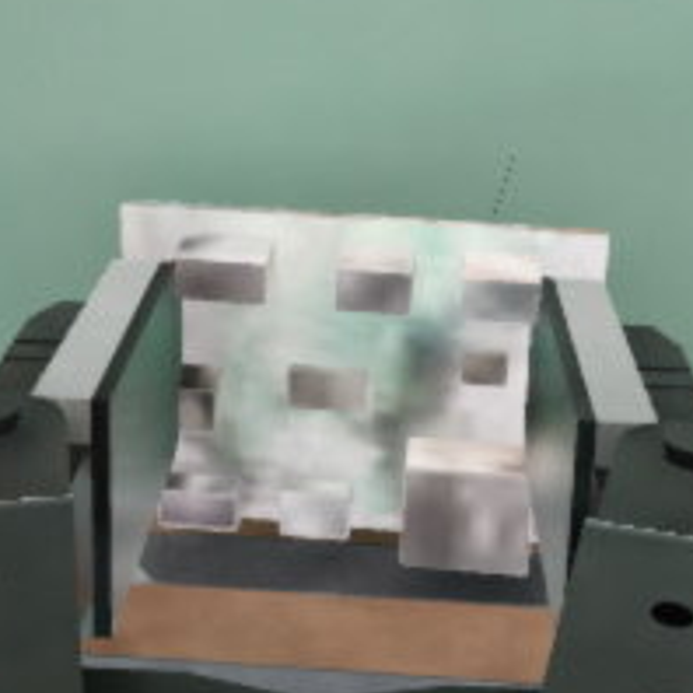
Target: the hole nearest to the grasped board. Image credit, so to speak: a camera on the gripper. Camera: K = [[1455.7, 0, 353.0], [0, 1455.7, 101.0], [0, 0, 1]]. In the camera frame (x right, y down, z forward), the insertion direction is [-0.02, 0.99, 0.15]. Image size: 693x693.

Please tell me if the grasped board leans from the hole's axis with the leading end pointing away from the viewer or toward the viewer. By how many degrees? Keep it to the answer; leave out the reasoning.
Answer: 10° away
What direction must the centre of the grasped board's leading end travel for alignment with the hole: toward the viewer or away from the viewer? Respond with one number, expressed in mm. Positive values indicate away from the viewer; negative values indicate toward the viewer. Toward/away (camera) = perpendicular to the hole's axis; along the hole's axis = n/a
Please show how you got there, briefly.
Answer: Leading end at (349, 542), hole at (349, 568)
Gap along the axis ≈ 1.9 mm
Pushed straight in, it lands at (348, 558)
Its miss has a component of 10.0 px away from the viewer
Scale that way ≈ 4.1 px/mm
Offset = 10.0 / 4.1 = 2.4 mm
Final answer: -2.4
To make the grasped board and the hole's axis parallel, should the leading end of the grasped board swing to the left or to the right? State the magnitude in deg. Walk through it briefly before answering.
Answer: Leading end at (349, 542)
30 mm back along its center line: (356, 302)
If it were straight, that would be at (353, 284)
The difference has a component of 3.8 px to the right
At about 9.25 px/mm, that's 3.8 / 9.25 = 0.4 mm
Its rear end leans asin(0.4 / 30) = 1° that way, so its leading end points to the left
Final answer: 1° right
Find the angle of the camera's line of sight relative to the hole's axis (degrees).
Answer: 64
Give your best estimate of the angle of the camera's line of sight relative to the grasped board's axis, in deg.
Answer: 55
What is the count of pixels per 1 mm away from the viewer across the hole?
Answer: 4.2
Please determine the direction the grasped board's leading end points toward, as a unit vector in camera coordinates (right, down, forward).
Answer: [-0.03, 0.95, 0.32]
